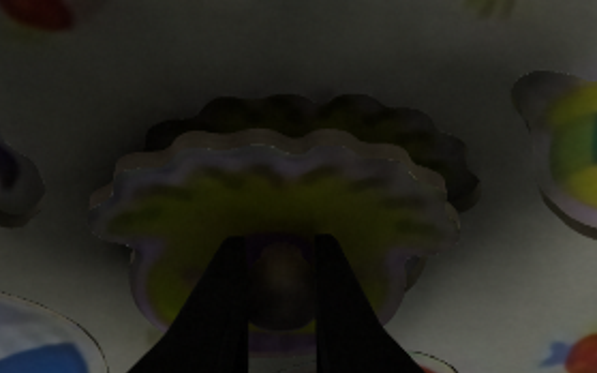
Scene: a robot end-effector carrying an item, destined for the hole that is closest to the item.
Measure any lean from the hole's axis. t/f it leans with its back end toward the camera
false
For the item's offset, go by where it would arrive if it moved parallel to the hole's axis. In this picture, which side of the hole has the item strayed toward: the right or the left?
It has strayed toward the left.
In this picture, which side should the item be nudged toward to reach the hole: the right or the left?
It should be nudged toward the right.
